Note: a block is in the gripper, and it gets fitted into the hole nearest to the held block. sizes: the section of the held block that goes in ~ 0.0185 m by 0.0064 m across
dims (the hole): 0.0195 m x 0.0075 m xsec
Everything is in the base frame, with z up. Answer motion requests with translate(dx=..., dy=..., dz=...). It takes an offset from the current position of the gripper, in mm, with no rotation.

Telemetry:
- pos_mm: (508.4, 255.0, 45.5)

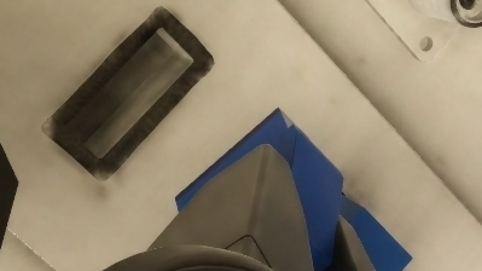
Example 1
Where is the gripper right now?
(508.4, 255.0, 45.5)

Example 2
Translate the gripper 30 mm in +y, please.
translate(dx=0.0, dy=30.0, dz=0.0)
